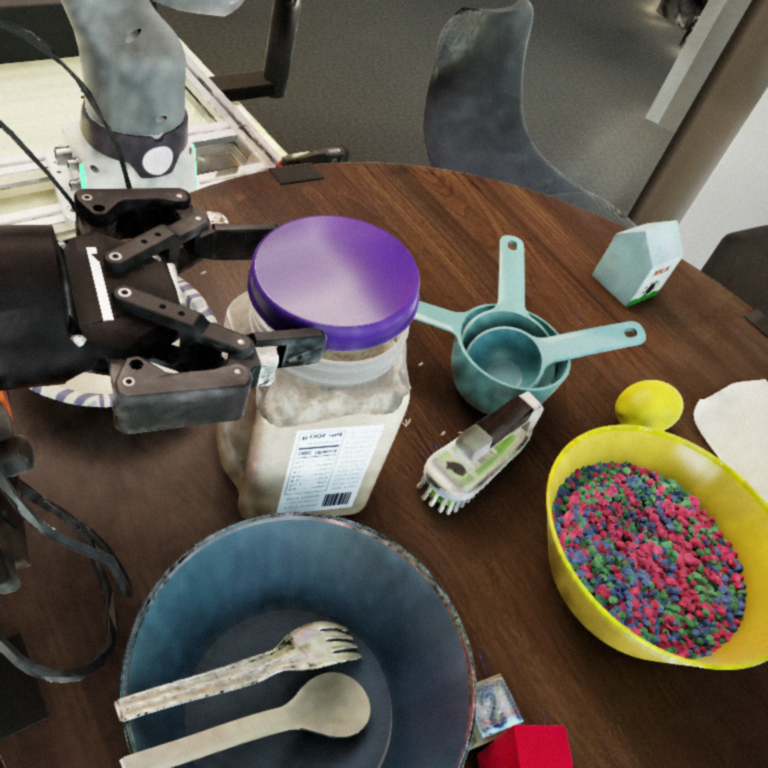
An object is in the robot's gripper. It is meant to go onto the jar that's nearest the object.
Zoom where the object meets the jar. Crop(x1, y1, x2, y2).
crop(140, 140, 460, 460)
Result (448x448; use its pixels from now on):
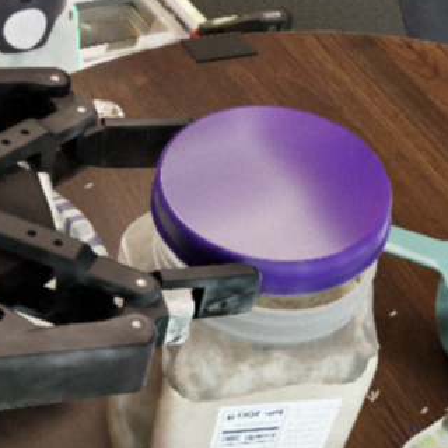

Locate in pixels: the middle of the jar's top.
(270, 231)

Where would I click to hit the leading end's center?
(272, 206)

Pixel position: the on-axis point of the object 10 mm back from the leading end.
(274, 187)

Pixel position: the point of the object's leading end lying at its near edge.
(249, 293)

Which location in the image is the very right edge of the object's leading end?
(389, 230)

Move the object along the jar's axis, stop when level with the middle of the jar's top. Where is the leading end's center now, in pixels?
(268, 221)

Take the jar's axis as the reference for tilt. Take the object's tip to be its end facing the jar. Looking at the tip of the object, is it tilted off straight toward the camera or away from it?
Away

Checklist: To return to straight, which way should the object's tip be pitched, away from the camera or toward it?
The tip should be pitched 2° toward the camera.

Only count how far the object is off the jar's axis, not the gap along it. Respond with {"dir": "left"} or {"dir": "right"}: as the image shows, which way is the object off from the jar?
{"dir": "left"}

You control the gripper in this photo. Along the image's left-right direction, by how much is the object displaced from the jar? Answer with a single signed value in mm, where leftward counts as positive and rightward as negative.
+2 mm

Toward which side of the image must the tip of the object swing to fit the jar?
Left

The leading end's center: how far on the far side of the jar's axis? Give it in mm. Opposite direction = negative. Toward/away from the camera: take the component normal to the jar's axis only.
6

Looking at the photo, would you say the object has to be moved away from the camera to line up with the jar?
No
